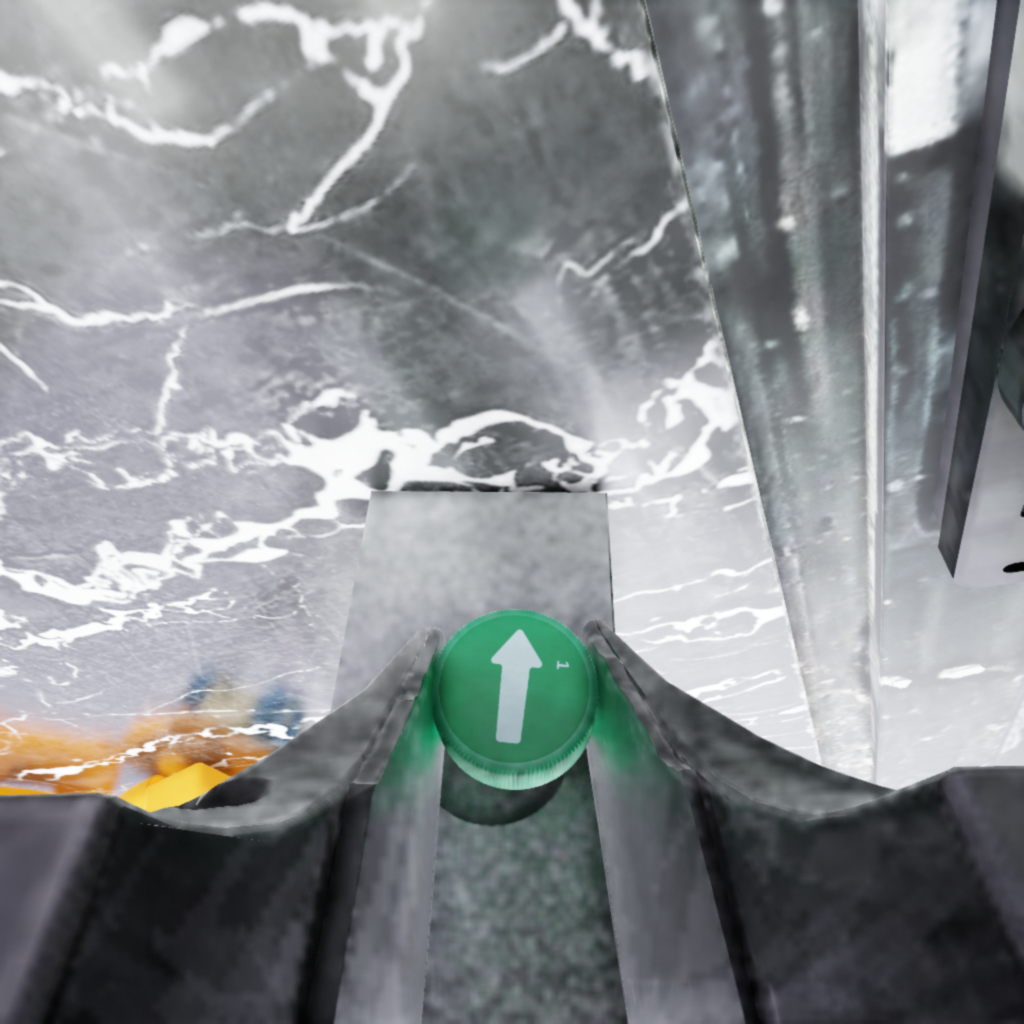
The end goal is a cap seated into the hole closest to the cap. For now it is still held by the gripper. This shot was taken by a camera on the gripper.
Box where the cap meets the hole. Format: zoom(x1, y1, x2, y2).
zoom(360, 570, 720, 930)
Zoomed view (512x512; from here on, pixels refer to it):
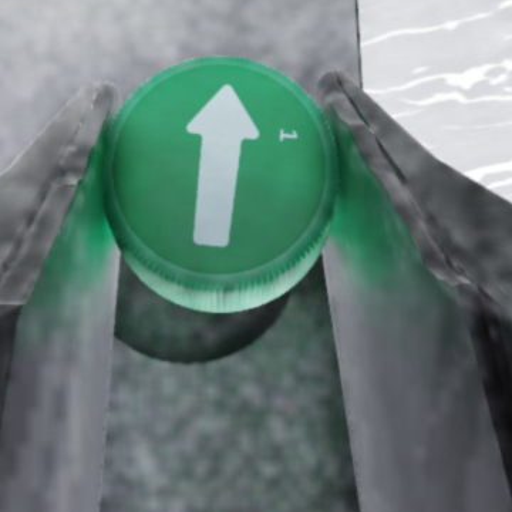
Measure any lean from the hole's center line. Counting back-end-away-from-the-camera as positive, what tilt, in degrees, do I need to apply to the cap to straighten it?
5 degrees
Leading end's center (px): (220, 193)
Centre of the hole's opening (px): (189, 246)
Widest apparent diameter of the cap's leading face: 227 px
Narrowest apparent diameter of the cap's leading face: 225 px
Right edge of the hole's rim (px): (298, 233)
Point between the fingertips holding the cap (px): (216, 60)
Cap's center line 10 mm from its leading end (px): (219, 171)
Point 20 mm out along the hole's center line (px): (182, 196)
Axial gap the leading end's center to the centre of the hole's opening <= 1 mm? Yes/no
No
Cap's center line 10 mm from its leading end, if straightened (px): (218, 163)
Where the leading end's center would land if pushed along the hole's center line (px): (223, 242)
